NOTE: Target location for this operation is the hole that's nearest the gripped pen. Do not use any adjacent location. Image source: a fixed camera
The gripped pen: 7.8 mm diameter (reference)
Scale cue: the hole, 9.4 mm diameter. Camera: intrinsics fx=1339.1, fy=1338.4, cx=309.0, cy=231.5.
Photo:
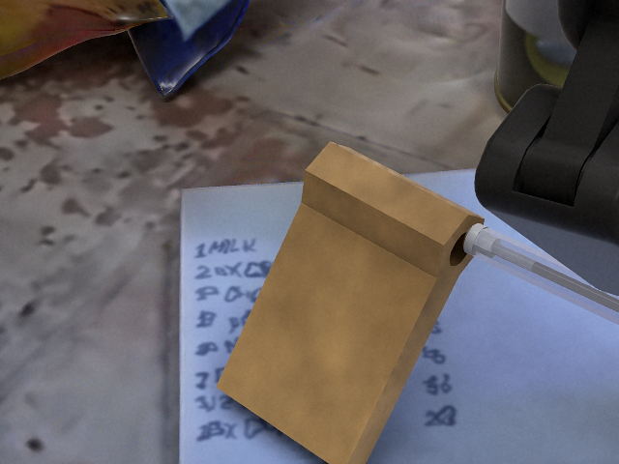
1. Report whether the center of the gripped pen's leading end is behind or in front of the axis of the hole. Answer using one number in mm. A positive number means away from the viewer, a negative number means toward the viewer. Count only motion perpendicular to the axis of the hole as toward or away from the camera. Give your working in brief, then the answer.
Leading end at (470, 236), hole at (461, 248)
Gap along the axis ≈ 0.6 mm
Pushed straight in, it lands at (468, 235)
Its miss has a component of 0.1 px away from the viewer
Scale that way ≈ 1.66 px/mm
Offset = 0.1 / 1.66 = 0.1 mm
Answer: +0.1
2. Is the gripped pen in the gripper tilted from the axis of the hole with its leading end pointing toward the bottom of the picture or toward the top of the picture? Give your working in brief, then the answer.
Leading end at (470, 236)
30 mm back along its center line: (579, 287)
If it were straight, that would be at (576, 293)
The difference has a component of 6.4 px toward the top of the picture
At about 4.34 px/mm, that's 6.4 / 4.34 = 1.5 mm
Its tail end leans asin(1.5 / 30) = 3° that way, so its leading end points toward the bottom of the picture
Answer: down
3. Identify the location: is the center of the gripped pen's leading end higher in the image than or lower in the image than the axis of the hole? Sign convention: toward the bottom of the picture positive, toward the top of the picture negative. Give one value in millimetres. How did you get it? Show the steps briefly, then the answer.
Leading end at (470, 236), hole at (461, 248)
Gap along the axis ≈ 0.6 mm
Pushed straight in, it lands at (468, 235)
Its miss has a component of 14.9 px toward the top of the picture
Scale that way ≈ 4.13 px/mm
Offset = 14.9 / 4.13 = 3.6 mm
Answer: -3.6
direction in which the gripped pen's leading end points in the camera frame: [-0.78, -0.39, 0.50]
